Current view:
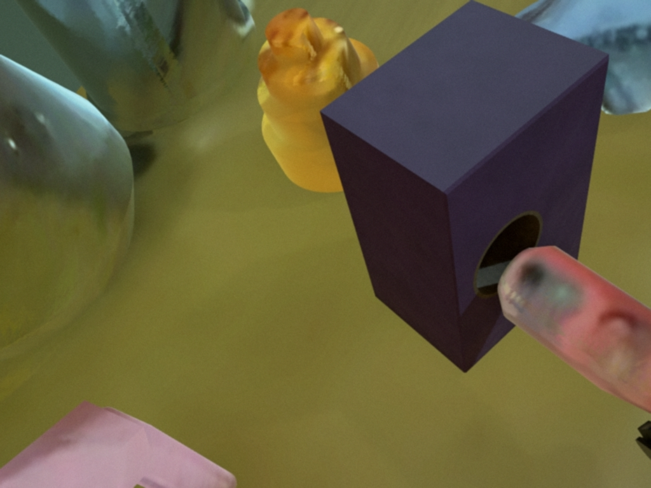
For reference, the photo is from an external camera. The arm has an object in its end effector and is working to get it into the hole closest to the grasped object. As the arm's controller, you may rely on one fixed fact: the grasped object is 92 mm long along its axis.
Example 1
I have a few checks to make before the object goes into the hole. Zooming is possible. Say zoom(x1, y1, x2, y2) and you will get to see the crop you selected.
zoom(381, 180, 651, 450)
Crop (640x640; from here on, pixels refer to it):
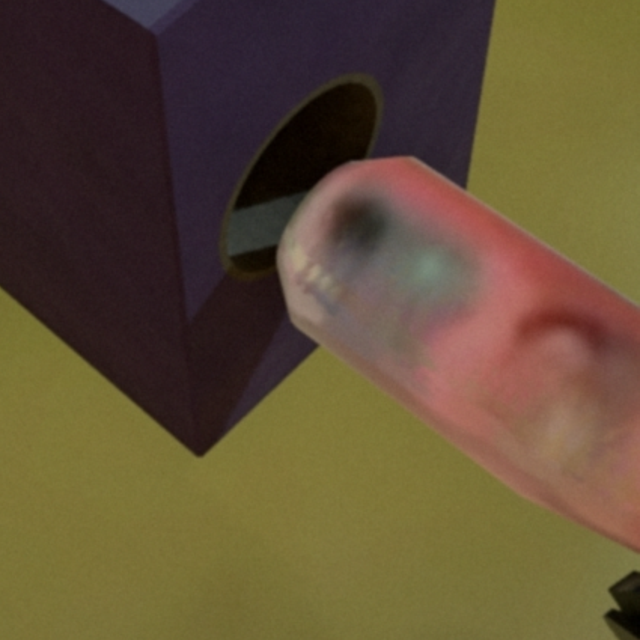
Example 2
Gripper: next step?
Shift the object 2.4 mm toward the top of the picture and 2.8 mm toward the viewer. Then push it straight in.
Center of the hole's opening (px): [303, 178]
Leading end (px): [321, 218]
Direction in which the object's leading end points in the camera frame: [-0.60, -0.54, 0.58]
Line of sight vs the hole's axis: 68°
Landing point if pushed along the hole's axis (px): [298, 202]
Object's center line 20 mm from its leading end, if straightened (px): [479, 327]
